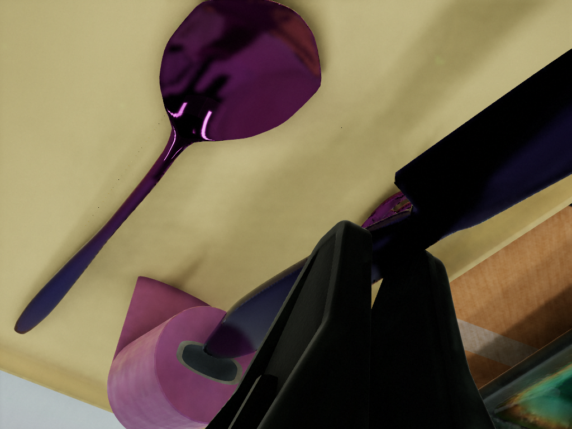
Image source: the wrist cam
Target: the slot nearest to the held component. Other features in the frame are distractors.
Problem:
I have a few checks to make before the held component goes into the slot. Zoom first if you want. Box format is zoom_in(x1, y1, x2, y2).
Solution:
zoom_in(140, 239, 330, 429)
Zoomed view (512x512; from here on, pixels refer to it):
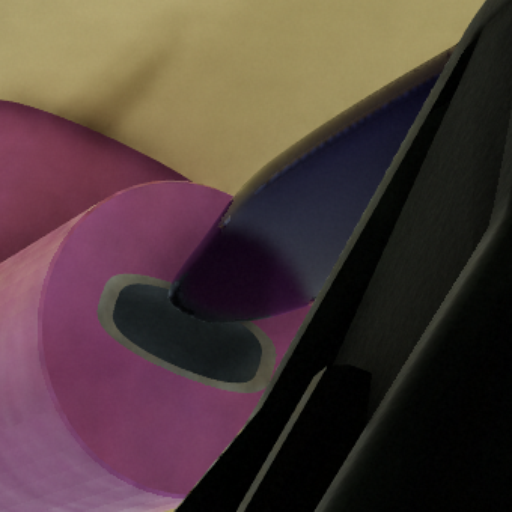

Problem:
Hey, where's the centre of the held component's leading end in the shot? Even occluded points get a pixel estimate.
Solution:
(193, 305)

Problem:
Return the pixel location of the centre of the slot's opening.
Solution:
(188, 333)

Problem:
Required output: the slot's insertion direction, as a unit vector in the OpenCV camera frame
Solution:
[-0.53, 0.36, 0.77]

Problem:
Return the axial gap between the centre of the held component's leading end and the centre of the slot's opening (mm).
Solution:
5

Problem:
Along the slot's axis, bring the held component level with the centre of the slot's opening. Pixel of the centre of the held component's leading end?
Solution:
(173, 314)

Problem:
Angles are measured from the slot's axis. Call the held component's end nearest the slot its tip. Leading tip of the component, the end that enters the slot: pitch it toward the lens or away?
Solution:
Toward the lens

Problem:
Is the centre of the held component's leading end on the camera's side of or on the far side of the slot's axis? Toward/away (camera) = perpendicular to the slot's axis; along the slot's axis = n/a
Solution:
Camera's side

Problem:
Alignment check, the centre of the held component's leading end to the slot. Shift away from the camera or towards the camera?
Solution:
Away

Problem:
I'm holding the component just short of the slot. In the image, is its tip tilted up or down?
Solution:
Down

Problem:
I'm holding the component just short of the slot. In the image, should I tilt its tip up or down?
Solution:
Up

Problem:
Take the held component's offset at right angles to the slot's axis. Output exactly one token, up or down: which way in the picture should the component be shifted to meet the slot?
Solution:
down

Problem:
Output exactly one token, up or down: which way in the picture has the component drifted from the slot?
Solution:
up
